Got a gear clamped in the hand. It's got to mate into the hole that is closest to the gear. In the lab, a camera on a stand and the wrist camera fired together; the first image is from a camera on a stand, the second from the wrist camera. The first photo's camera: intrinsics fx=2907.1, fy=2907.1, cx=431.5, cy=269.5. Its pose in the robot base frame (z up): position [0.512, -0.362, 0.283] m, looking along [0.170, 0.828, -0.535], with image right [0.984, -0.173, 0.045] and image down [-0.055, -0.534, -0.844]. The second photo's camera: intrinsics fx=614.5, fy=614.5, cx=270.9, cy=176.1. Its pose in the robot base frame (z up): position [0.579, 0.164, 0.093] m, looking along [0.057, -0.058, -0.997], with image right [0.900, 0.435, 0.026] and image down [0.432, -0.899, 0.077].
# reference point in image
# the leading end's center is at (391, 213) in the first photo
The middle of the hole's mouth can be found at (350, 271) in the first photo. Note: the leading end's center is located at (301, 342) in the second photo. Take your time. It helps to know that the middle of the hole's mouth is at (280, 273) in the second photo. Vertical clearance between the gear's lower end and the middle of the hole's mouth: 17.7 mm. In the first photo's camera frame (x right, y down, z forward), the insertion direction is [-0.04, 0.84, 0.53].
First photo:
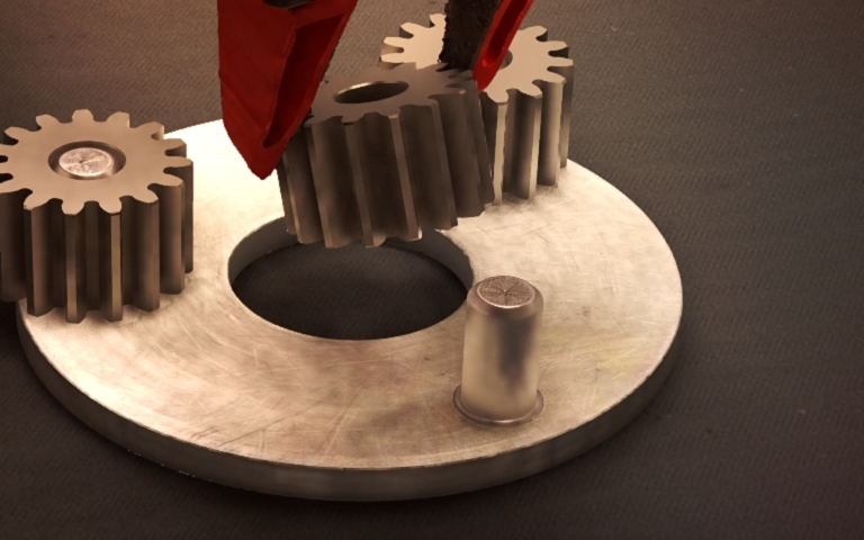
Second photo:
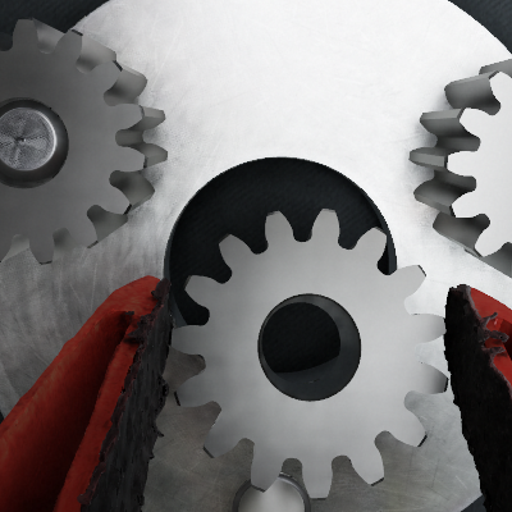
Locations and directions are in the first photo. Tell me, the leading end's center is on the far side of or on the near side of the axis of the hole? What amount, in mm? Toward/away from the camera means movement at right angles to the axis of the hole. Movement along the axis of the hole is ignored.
near side, 5.5 mm
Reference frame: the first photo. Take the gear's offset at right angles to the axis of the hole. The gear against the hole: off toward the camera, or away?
toward the camera
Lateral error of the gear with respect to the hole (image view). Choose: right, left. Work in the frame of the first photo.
Right
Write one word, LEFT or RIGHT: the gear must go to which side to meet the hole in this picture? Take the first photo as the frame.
LEFT
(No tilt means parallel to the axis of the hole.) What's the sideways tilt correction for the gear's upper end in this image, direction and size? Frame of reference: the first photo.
Right, 12°
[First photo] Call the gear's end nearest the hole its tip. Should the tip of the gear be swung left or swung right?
It should be swung left.
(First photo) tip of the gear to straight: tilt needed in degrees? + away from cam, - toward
+14°
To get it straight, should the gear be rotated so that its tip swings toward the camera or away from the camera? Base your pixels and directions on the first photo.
Away from the camera
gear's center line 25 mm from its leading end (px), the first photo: (371, 95)
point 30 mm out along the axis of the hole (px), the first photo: (355, 145)
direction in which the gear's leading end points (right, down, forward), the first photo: [0.16, 0.94, 0.31]
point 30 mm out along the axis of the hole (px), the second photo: (288, 315)
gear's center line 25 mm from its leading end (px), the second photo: (309, 346)
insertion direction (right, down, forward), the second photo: [-0.03, -0.08, 1.00]
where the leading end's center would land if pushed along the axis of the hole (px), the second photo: (295, 314)
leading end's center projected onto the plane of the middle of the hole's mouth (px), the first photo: (388, 287)
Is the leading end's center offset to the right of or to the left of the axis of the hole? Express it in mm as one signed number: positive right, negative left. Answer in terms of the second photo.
1.3
